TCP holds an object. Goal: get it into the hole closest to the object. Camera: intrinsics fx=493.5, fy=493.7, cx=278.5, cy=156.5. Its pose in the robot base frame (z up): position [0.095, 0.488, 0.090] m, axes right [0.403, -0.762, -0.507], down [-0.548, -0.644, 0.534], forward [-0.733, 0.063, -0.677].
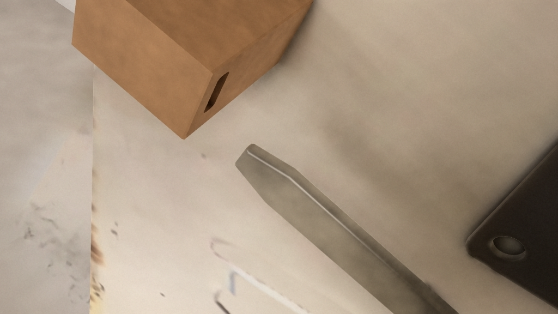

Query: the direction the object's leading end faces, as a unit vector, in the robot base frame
[0.06, 1.00, 0.03]
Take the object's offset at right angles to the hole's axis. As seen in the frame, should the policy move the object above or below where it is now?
Above
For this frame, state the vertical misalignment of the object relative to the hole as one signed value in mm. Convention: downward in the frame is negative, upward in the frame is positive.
-6.3 mm
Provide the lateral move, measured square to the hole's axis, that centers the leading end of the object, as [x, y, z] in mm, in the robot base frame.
[1.9, 0.0, -6.7]
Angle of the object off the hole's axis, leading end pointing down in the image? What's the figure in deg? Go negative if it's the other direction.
-1
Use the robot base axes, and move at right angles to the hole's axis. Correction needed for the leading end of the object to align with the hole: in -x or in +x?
+x
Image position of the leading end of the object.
[242, 153]
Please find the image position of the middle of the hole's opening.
[216, 93]
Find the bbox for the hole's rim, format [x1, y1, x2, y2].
[203, 71, 229, 113]
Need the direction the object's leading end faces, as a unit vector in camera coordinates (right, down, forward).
[-0.75, -0.66, 0.00]
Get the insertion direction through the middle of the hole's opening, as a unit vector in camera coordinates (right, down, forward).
[-0.76, -0.64, 0.06]
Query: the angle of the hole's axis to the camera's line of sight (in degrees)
76
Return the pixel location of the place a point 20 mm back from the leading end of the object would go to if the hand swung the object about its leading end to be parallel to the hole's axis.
[313, 213]
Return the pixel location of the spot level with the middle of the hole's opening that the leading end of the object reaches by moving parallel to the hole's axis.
[194, 112]
